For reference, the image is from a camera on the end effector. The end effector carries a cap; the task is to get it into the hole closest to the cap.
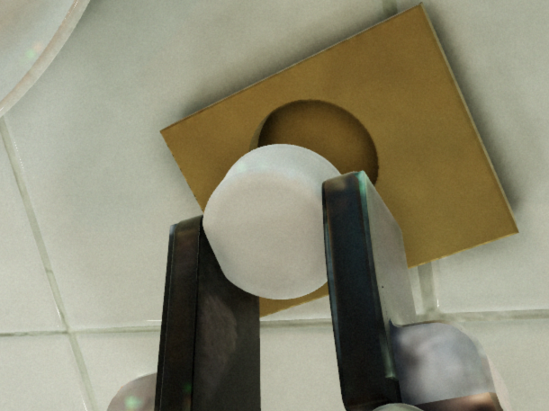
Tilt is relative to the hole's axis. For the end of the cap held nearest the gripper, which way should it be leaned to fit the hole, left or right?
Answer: left
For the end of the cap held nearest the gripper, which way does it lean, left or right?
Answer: right
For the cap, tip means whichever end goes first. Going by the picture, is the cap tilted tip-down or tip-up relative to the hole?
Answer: tip-up
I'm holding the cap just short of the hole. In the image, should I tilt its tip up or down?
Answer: Down
